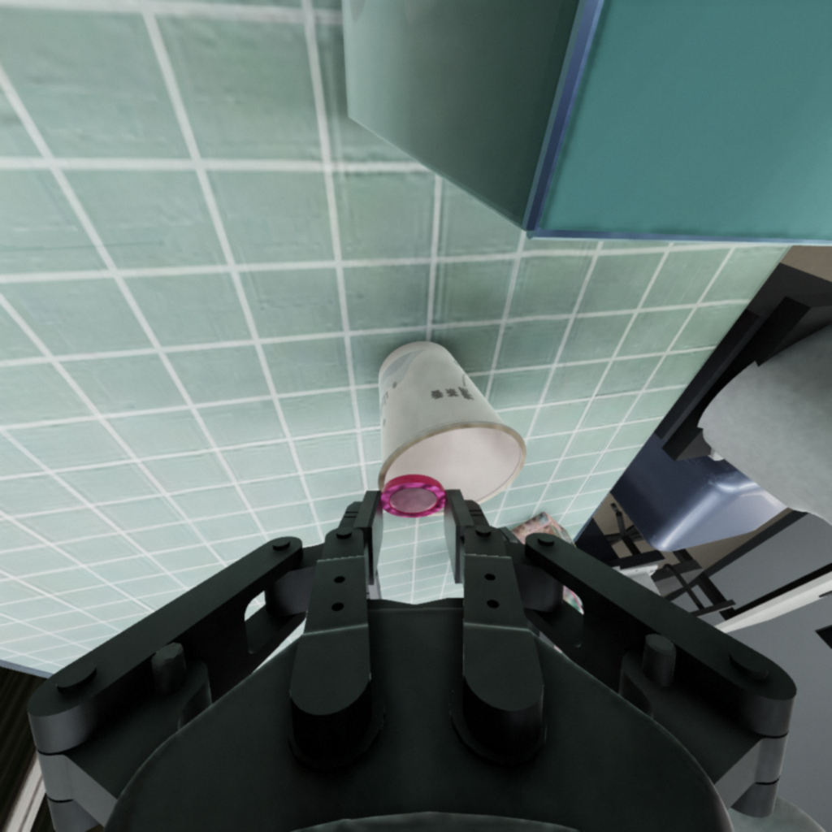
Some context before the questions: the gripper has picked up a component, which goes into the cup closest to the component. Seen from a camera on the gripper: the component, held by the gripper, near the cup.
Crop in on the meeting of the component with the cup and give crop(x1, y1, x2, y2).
crop(200, 200, 670, 670)
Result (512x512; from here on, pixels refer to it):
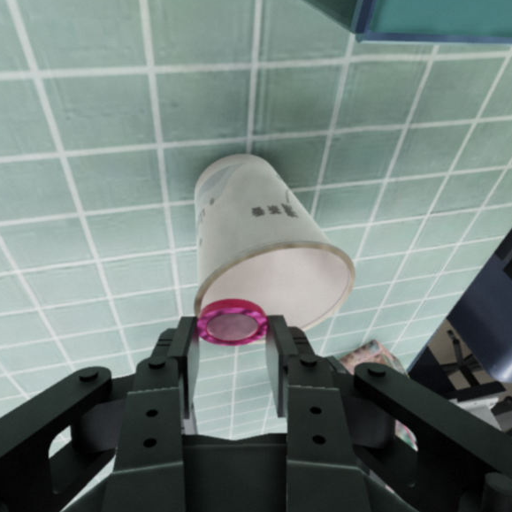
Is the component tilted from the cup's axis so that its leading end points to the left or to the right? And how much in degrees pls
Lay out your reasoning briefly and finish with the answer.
Leading end at [232, 315]
10 mm back along its center line: [232, 337]
If it were straight, that would be at [237, 336]
The difference has a component of 4.8 px to the left
At about 2.5 px/mm, that's 4.8 / 2.5 = 1.9 mm
Its back end leans asin(1.9 / 10) = 11° that way, so its leading end points to the right
=> 11° right
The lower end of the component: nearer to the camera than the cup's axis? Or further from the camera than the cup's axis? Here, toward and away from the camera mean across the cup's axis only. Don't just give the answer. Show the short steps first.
Leading end at [232, 315], cup at [277, 300]
Gap along the axis ≈ 5.5 mm
Pushed straight in, it lands at [229, 305]
Its miss has a component of 9.6 px nearer to the camera
Scale that way ≈ 1.3 px/mm
Offset = 9.6 / 1.3 = 7.4 mm
=> Nearer
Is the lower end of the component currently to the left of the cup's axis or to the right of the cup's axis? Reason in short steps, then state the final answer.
Leading end at [232, 315], cup at [277, 300]
Gap along the axis ≈ 5.5 mm
Pushed straight in, it lands at [229, 305]
Its miss has a component of 47.5 px to the left
Scale that way ≈ 2.29 px/mm
Offset = 47.5 / 2.29 = 20.7 mm
=> Left
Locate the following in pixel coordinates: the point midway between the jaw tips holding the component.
[232, 344]
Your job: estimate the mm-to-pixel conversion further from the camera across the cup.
1.3
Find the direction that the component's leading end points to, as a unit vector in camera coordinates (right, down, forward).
[-0.02, -0.70, 0.71]
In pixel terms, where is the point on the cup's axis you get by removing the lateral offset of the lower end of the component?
[281, 310]
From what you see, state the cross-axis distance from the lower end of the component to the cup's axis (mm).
22.0
